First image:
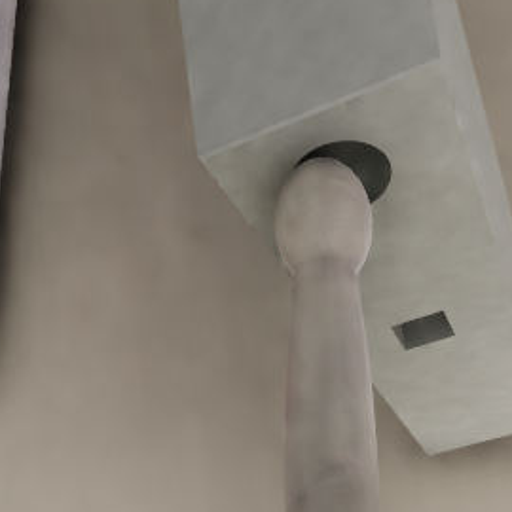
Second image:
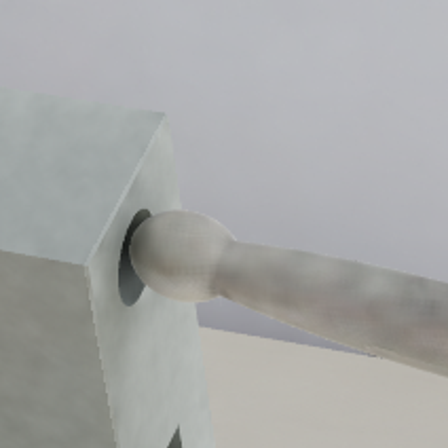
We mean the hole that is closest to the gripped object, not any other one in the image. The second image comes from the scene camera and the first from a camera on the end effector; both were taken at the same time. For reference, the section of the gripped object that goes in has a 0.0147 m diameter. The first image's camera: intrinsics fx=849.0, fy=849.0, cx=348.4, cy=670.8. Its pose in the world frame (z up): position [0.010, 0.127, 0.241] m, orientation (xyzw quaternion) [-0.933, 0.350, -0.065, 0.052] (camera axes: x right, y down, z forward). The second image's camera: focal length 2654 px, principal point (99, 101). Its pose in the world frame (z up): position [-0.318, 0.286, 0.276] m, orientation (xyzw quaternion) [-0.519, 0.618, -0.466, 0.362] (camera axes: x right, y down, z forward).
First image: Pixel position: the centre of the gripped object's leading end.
(322, 166)
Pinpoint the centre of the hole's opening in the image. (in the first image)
(340, 180)
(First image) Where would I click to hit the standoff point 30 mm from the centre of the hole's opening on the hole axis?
(366, 358)
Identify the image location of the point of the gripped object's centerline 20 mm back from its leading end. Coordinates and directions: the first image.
(325, 291)
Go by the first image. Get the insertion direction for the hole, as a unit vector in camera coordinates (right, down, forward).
[-0.13, -0.98, 0.13]
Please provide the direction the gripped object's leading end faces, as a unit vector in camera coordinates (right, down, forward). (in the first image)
[-0.03, -1.00, 0.08]
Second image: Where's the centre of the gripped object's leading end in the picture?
(133, 241)
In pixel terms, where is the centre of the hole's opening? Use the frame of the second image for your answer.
(136, 257)
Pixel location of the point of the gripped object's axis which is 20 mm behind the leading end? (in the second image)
(244, 272)
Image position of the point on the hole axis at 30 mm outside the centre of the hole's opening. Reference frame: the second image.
(310, 288)
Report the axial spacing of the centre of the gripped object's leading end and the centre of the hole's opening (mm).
0.5
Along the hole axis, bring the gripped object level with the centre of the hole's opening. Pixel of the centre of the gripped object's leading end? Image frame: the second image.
(130, 240)
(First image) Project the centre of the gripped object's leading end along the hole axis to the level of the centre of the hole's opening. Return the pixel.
(321, 162)
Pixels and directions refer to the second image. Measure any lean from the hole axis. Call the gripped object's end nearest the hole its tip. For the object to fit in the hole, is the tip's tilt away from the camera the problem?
Yes
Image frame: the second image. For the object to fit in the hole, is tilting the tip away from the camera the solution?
No
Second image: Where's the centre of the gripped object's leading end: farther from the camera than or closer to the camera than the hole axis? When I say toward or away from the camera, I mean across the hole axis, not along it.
Closer
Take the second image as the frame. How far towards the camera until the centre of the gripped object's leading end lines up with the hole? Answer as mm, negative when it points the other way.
-4.4
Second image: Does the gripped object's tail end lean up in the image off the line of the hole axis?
No
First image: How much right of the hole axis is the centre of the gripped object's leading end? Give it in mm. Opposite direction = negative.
-2.5
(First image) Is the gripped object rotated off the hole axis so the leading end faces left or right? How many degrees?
6 degrees right
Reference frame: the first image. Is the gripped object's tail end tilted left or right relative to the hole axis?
Left
